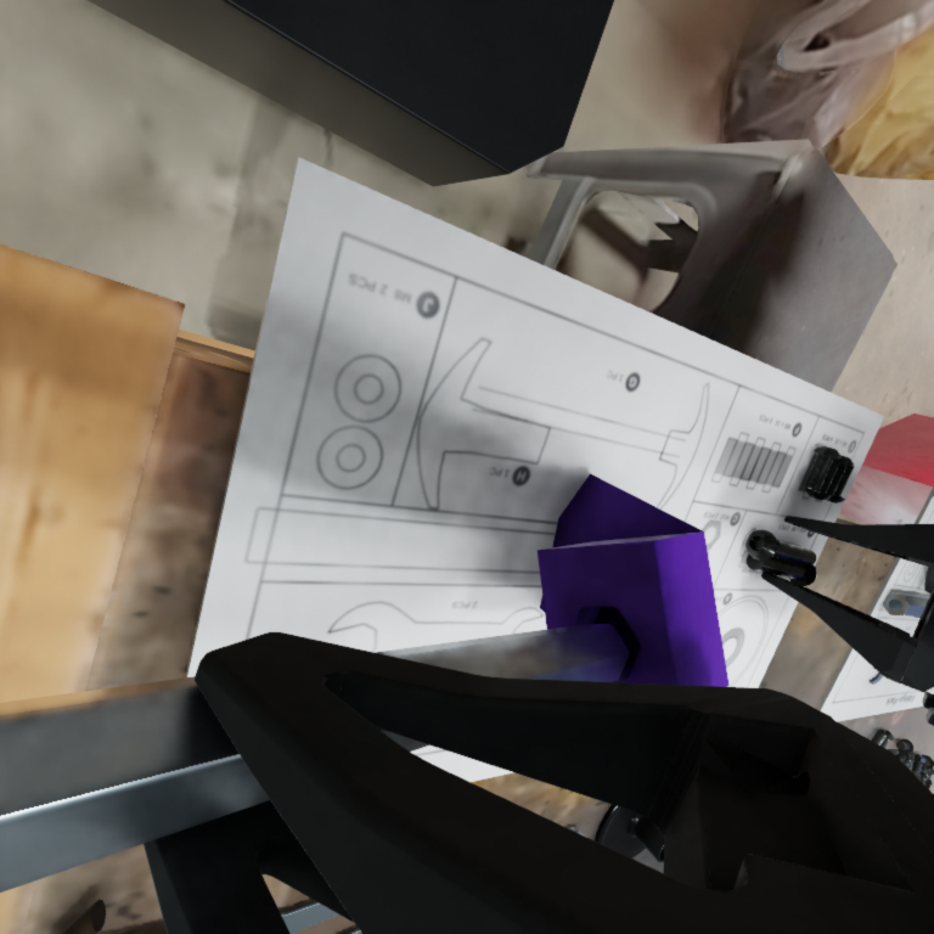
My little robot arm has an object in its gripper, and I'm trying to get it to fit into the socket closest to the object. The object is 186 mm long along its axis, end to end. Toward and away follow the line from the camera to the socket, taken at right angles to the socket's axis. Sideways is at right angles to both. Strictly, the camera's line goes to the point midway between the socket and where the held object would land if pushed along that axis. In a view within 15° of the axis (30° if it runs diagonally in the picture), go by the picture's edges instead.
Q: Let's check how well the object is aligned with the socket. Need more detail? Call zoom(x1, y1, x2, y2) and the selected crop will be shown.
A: zoom(410, 550, 720, 860)
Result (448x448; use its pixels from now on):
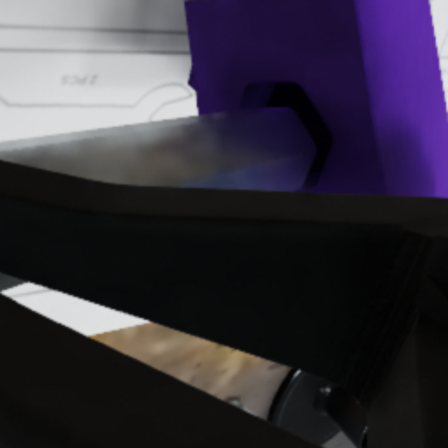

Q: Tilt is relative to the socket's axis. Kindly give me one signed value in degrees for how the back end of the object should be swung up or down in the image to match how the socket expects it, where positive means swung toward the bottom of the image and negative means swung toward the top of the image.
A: +5°

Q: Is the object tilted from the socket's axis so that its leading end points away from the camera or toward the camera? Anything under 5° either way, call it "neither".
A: Away

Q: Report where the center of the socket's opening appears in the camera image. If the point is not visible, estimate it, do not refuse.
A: [279, 134]

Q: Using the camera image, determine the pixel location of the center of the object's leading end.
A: [276, 147]

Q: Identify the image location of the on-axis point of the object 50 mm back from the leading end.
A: [144, 178]

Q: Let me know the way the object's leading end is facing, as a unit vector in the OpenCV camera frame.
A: [0.61, 0.16, 0.78]

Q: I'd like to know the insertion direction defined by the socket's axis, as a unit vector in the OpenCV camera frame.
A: [0.68, 0.02, 0.74]

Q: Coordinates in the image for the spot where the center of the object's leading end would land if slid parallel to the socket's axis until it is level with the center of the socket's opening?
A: [283, 144]

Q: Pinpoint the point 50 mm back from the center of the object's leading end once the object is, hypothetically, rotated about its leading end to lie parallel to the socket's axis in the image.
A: [123, 216]

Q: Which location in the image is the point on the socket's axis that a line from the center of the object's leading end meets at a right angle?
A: [272, 137]
